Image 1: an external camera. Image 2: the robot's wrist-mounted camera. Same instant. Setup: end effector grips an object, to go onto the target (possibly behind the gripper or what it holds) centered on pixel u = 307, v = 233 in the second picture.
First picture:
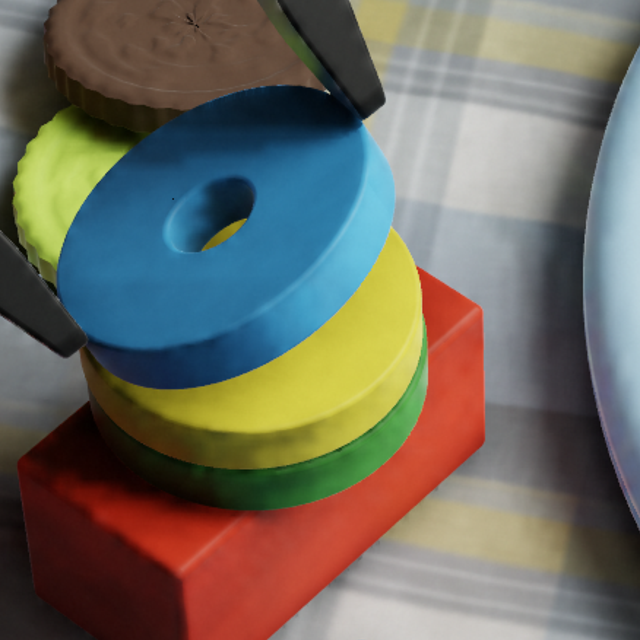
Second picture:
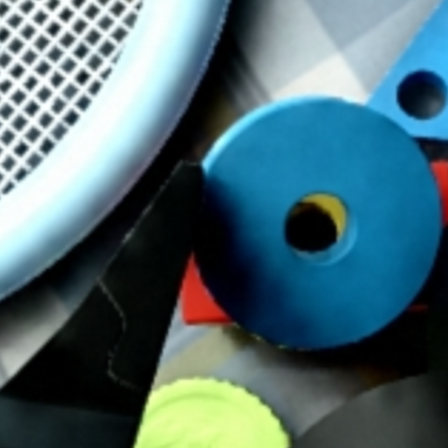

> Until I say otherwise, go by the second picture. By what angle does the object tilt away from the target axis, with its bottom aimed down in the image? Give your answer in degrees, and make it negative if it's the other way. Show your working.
Bottom at [312, 219]
10 mm back along its center line: [322, 232]
If it were straight, that would be at [306, 211]
The difference has a component of 20.2 px down in the image
At about 5.91 px/mm, that's 20.2 / 5.91 = 3.4 mm
Its upper end leans asin(3.4 / 10) = 20° that way, so its bottom points up in the image
Answer: -20
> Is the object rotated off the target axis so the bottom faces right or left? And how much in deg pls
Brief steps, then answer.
Bottom at [312, 219]
10 mm back along its center line: [322, 232]
If it were straight, that would be at [306, 211]
The difference has a component of 15.2 px right
At about 5.94 px/mm, that's 15.2 / 5.94 = 2.6 mm
Its upper end leans asin(2.6 / 10) = 15° that way, so its bottom points left
Answer: 15° left
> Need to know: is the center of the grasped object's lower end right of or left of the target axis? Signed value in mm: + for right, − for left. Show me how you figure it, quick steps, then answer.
Bottom at [312, 219], target at [307, 233]
Gap along the axis ≈ 10.5 mm
Pushed straight on, it lands at [317, 227]
Its miss has a component of 10.1 px right
Scale that way ≈ 5.24 px/mm
Offset = 10.1 / 5.24 = 1.9 mm
Answer: 1.9
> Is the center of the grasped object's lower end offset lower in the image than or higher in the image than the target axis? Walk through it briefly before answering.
Bottom at [312, 219], target at [307, 233]
Gap along the axis ≈ 10.5 mm
Pushed straight on, it lands at [317, 227]
Its miss has a component of 6.2 px up in the image
Scale that way ≈ 5.21 px/mm
Offset = 6.2 / 5.21 = 1.2 mm
Answer: Higher
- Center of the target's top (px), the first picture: [248, 297]
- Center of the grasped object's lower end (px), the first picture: [239, 255]
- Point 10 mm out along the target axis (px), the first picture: [244, 244]
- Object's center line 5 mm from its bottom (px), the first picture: [220, 229]
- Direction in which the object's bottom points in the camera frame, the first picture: [0.46, 0.65, 0.60]
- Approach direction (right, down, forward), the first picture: [0.04, 0.68, 0.74]
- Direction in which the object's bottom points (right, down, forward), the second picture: [-0.16, -0.25, 0.96]
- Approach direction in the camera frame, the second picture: [0.10, 0.10, 0.99]
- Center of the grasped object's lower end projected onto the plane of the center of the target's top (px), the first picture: [243, 310]
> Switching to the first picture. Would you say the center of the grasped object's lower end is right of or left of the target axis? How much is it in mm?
0.7 mm left
